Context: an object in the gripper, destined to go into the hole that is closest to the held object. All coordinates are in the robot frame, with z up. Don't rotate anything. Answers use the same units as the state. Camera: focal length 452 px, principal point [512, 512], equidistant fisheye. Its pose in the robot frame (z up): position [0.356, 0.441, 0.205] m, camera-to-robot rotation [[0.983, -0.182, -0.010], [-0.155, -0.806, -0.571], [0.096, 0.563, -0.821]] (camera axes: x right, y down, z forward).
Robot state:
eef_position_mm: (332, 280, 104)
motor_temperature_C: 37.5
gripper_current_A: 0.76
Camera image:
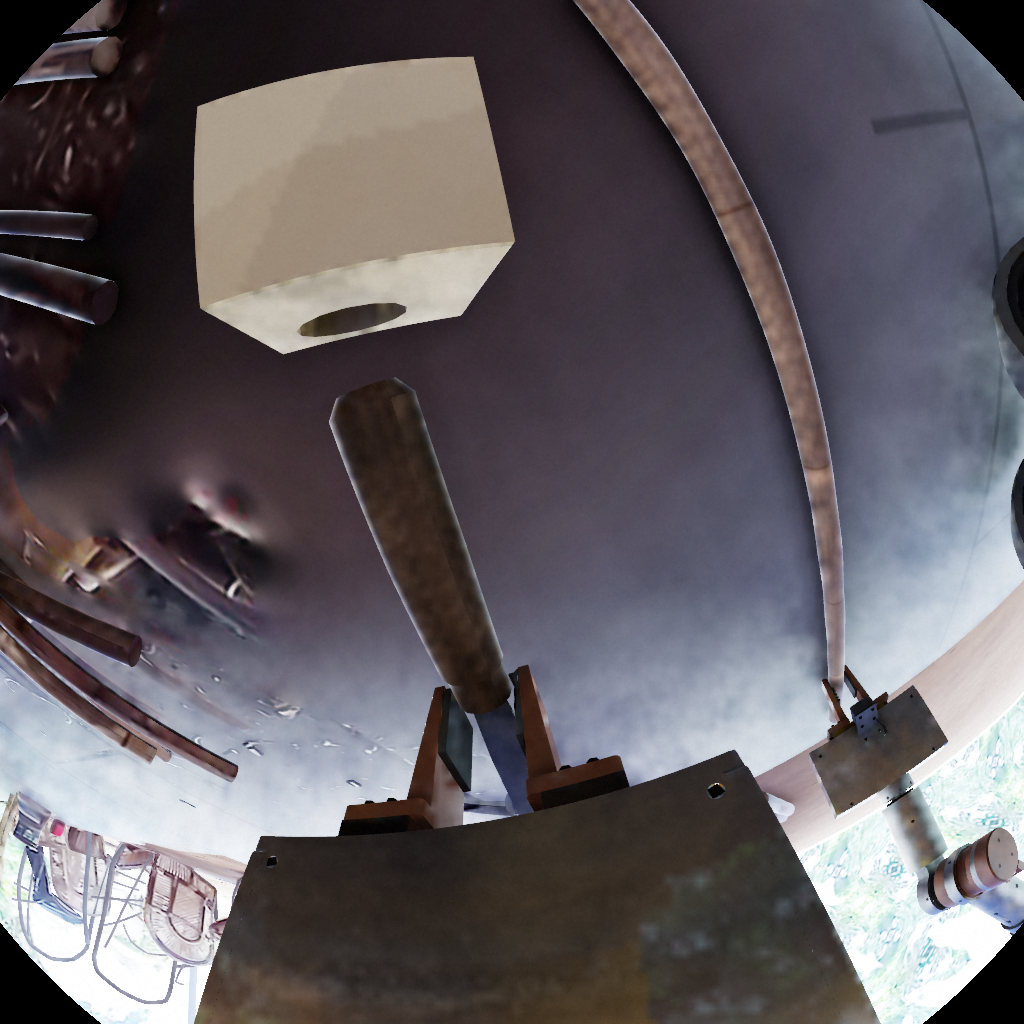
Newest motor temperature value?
37.5 C
